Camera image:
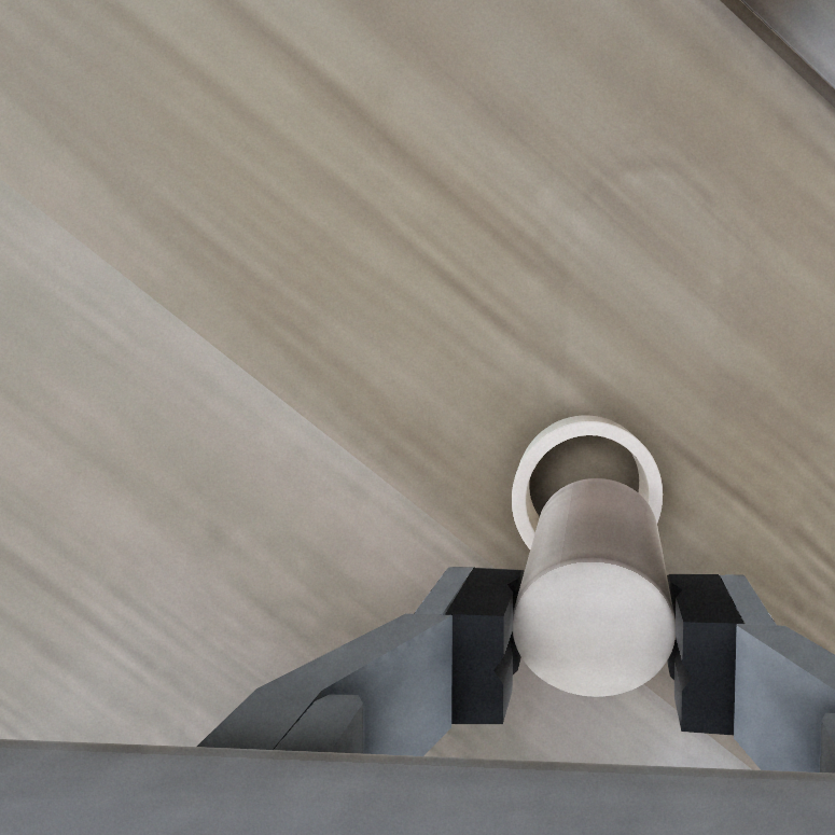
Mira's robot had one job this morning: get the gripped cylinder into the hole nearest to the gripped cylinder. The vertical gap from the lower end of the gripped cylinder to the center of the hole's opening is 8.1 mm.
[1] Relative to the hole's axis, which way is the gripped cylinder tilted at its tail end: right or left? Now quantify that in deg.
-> left, 10°

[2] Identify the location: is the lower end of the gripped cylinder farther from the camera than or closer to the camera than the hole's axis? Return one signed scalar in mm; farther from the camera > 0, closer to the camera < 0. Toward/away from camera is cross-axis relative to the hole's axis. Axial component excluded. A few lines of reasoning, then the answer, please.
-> Leading end at (597, 531), hole at (588, 498)
Gap along the axis ≈ 8.1 mm
Pushed straight in, it lands at (594, 519)
Its miss has a component of 21.6 px farther from the camera
Scale that way ≈ 3.78 px/mm
Offset = 21.6 / 3.78 = 5.7 mm
=> 5.7

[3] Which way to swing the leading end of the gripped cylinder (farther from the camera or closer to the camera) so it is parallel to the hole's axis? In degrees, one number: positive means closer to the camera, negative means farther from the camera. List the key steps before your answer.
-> Leading end at (597, 531)
20 mm back along its center line: (594, 594)
If it were straight, that would be at (608, 571)
The difference has a component of 20.0 px farther from the camera
At about 5.07 px/mm, that's 20.0 / 5.07 = 3.9 mm
Its tail end leans asin(3.9 / 20) = 11° that way, so its leading end points closer to the camera
=> -11

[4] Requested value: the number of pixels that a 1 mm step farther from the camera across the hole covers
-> 3.8
